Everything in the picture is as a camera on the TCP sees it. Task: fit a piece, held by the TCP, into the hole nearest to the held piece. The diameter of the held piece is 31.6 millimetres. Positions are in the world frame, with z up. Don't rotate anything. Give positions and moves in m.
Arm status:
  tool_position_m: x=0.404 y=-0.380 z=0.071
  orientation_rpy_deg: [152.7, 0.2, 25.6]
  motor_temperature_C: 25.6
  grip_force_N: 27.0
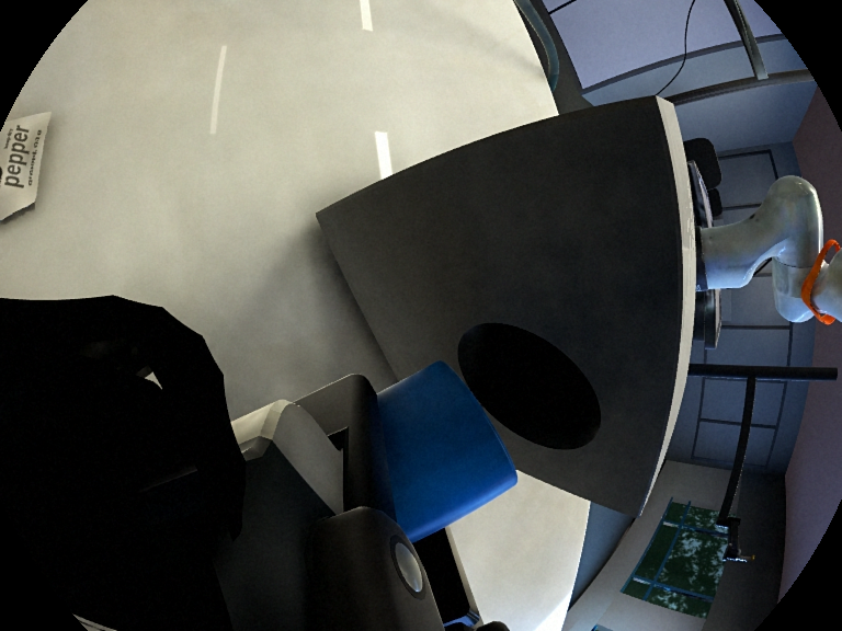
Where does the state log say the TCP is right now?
x=0.404 y=-0.380 z=0.071

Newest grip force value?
27.0 N
